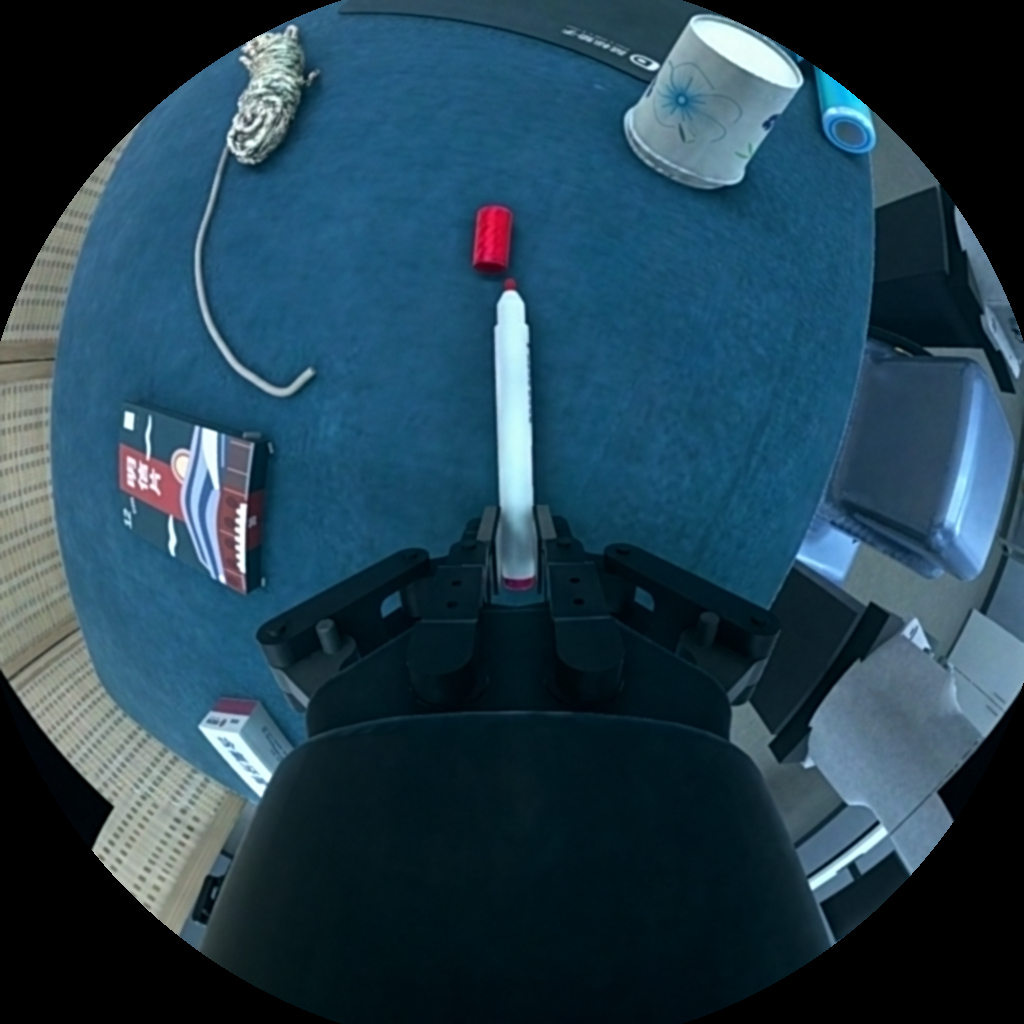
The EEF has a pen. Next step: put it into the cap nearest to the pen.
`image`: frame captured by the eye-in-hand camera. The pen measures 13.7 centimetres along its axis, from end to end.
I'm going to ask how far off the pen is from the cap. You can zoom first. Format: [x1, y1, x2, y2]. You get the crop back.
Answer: [450, 230, 580, 360]
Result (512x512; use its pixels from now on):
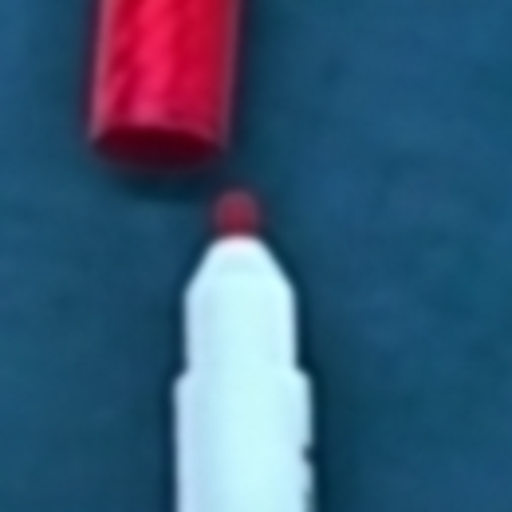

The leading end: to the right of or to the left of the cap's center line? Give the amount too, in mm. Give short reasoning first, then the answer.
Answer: Leading end at (236, 196), cap at (158, 150)
Gap along the axis ≈ 7.3 mm
Pushed straight in, it lands at (240, 140)
Its miss has a component of 81.0 px right
Scale that way ≈ 8.68 px/mm
Offset = 81.0 / 8.68 = 9.3 mm
So: 9.3 mm right

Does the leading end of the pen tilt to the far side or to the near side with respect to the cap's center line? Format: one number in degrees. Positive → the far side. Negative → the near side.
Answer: 9

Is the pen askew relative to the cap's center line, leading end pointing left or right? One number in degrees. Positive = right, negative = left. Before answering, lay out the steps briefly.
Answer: Leading end at (236, 196)
30 mm back along its center line: (243, 433)
If it were straight, that would be at (218, 443)
The difference has a component of 22.6 px right
At about 9.09 px/mm, that's 22.6 / 9.09 = 2.5 mm
Its tail end leans asin(2.5 / 30) = 5° that way, so its leading end points left
So: -5

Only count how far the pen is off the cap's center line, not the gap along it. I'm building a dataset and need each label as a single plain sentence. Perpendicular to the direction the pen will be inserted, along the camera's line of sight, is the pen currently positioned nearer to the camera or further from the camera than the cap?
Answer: It is positioned nearer to the camera.

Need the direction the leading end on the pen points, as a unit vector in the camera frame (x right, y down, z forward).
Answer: [-0.03, -0.99, -0.13]

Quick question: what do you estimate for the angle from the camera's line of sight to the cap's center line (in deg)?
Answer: 69
